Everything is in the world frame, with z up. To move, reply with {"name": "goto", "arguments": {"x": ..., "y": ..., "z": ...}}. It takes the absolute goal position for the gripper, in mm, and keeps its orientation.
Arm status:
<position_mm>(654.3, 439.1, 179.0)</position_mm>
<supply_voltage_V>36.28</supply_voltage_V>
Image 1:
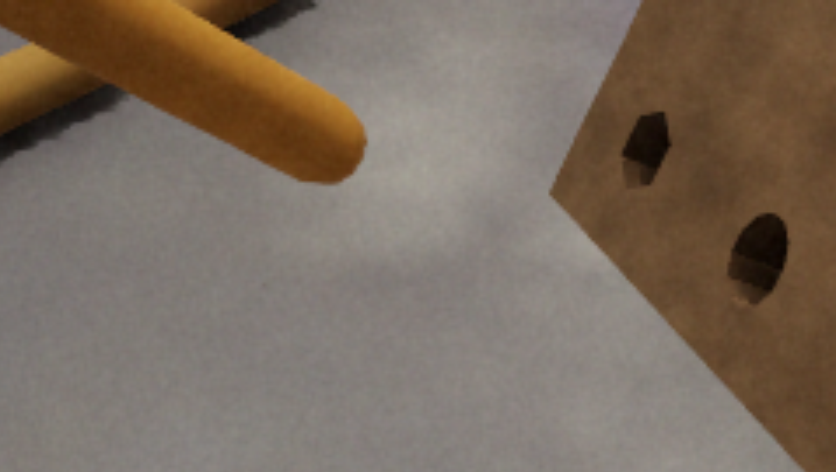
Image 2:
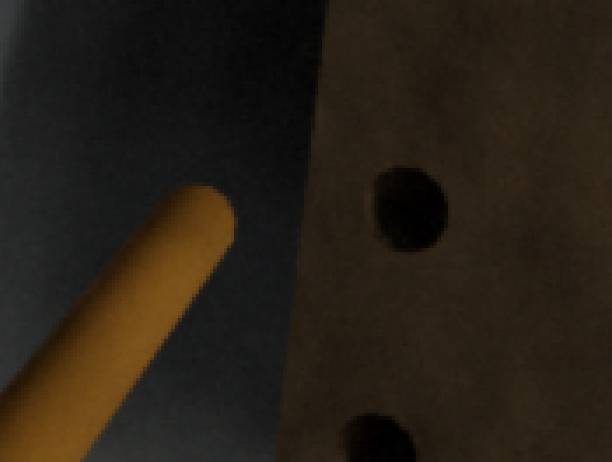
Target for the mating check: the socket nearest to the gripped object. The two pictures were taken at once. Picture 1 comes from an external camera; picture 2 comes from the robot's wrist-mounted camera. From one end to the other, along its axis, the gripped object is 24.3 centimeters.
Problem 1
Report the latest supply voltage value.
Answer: 36.28 V

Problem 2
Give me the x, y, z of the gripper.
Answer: (654.3, 439.1, 179.0)
